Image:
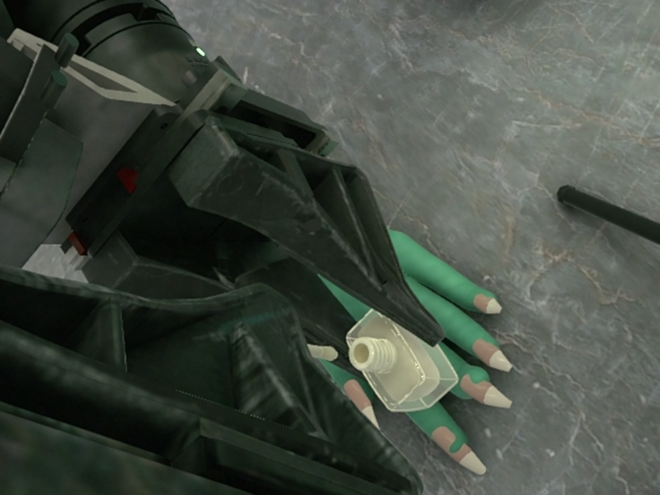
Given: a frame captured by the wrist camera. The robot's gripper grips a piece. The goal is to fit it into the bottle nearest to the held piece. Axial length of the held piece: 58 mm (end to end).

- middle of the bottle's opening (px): (360, 353)
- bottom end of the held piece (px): (335, 354)
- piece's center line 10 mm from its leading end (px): (317, 351)
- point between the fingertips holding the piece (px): (221, 310)
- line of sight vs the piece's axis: 35°
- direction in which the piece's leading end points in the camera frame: [0.57, 0.23, 0.79]
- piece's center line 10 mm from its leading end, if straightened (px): (317, 351)
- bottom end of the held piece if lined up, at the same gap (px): (343, 349)
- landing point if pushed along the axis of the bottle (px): (352, 357)
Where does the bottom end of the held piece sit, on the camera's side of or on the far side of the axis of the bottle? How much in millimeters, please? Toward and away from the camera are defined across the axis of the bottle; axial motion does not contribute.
far side, 3 mm
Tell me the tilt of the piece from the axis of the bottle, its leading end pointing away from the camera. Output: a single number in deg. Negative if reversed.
1
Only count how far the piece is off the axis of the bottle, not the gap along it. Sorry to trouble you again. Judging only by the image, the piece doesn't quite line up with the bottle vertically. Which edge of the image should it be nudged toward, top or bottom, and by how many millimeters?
Top, 2 mm
